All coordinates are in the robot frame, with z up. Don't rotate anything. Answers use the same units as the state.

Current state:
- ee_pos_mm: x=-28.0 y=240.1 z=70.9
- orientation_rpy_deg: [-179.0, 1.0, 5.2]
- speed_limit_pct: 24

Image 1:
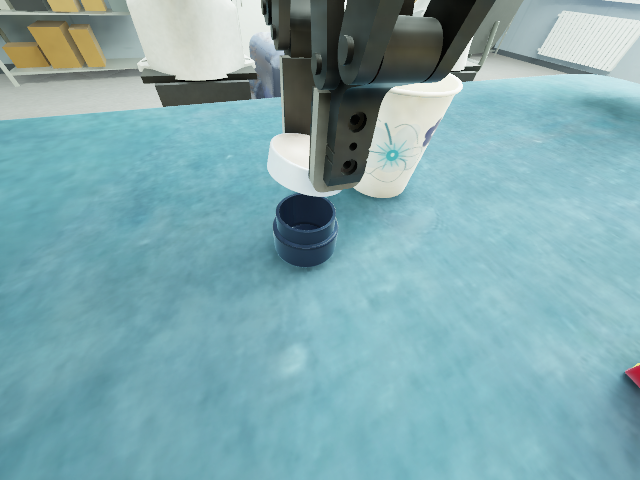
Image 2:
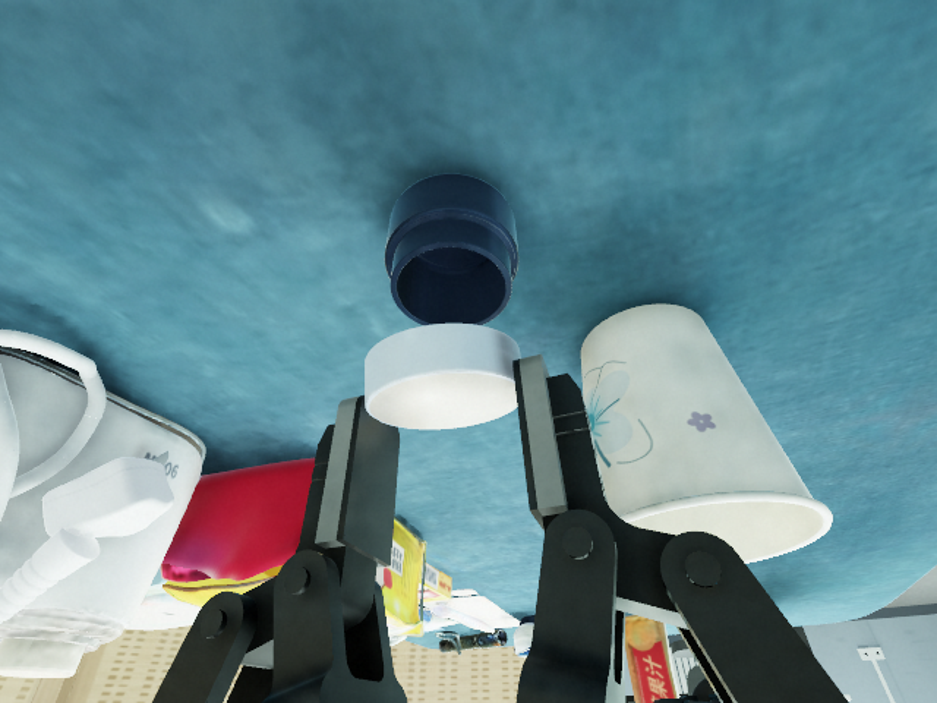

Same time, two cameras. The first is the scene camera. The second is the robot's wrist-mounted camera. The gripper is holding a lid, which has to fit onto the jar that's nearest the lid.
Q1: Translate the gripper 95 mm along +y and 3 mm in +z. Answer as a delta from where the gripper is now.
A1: x=0.0 y=95.0 z=3.0
